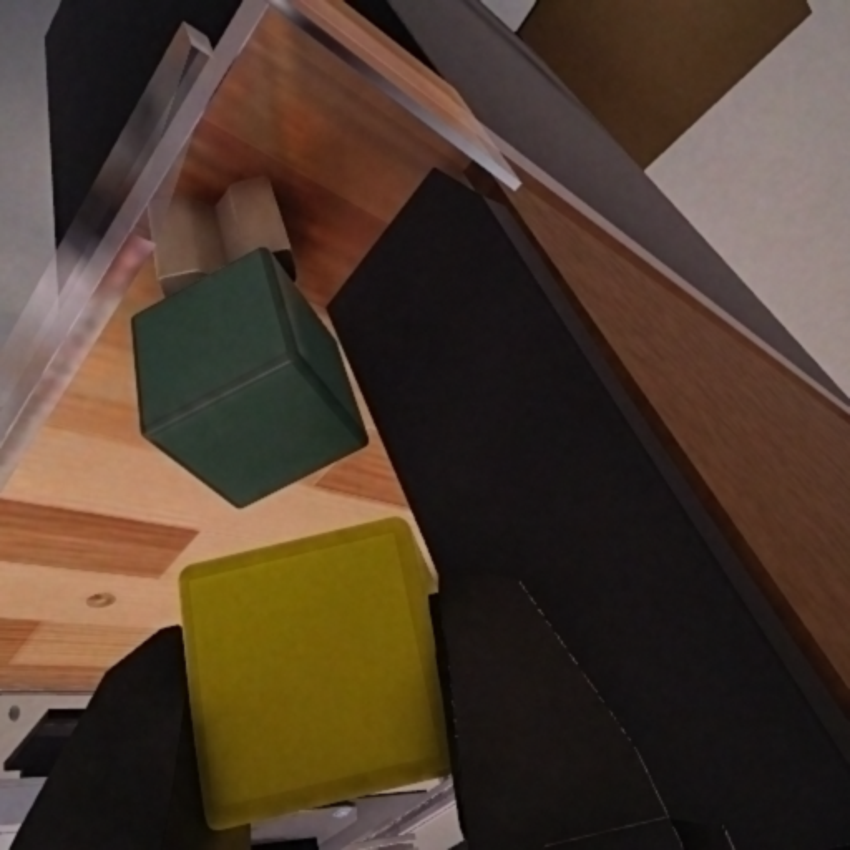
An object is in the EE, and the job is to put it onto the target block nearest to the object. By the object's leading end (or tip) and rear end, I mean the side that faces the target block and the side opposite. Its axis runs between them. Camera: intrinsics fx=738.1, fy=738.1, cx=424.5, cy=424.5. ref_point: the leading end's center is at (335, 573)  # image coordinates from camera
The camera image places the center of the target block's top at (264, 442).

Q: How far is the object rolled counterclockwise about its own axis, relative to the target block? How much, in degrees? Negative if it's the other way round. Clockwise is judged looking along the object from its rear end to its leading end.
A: -12

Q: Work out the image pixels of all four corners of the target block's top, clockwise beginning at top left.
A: (135, 437), (297, 353), (373, 446), (237, 514)

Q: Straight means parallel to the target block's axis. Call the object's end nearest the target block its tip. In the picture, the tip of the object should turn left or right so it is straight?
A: left

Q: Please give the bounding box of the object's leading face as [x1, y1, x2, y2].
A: [172, 509, 435, 613]

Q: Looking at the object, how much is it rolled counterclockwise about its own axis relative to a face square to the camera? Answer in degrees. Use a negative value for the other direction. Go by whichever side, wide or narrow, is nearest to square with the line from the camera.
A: +9

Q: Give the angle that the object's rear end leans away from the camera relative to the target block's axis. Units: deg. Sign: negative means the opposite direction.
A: +18

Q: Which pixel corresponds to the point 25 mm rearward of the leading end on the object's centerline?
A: (366, 743)

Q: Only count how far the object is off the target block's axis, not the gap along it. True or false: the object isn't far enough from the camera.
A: False

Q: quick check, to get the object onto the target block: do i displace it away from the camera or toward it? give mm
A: toward the camera, 4.1 mm

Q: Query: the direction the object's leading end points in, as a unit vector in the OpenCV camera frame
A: [-0.22, -0.91, 0.34]

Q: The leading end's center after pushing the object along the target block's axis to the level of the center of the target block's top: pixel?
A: (302, 448)

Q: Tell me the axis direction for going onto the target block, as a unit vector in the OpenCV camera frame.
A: [-0.30, -0.74, 0.60]
